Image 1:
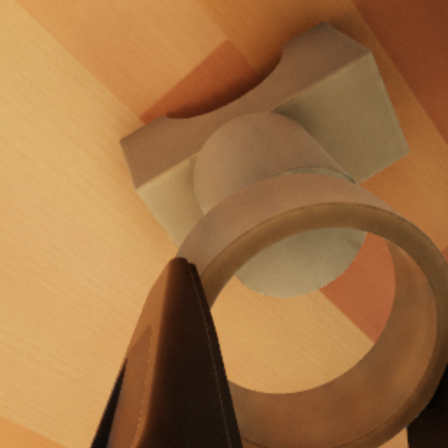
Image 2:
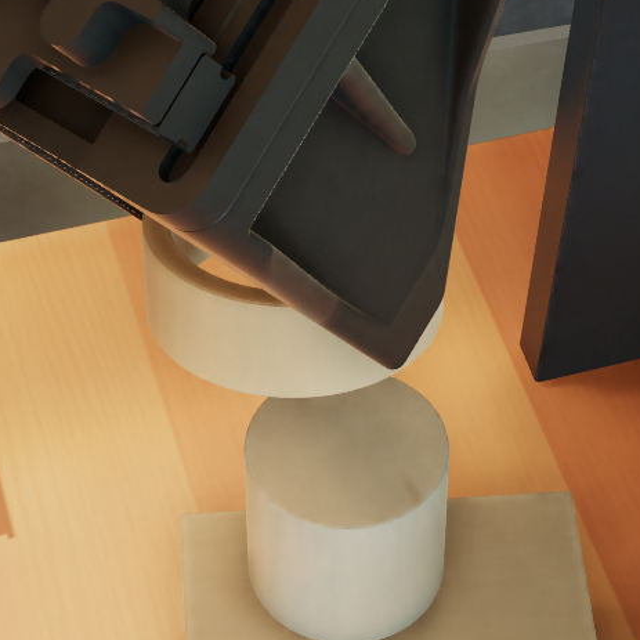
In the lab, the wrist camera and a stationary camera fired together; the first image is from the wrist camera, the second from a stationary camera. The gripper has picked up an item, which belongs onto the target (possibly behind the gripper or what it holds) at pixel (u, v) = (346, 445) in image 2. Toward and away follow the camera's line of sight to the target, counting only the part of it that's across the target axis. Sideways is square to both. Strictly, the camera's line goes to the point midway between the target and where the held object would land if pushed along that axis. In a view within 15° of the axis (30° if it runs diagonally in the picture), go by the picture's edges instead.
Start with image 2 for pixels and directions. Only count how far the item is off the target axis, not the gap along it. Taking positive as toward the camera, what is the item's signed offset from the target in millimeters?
-6.3 mm
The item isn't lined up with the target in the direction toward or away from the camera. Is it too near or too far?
Too far
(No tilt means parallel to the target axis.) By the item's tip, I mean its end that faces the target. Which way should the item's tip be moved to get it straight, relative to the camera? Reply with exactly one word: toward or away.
away
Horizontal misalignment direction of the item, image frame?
left
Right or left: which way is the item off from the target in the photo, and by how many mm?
Left, 7.0 mm
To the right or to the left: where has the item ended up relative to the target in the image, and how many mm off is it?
To the left, 7.0 mm
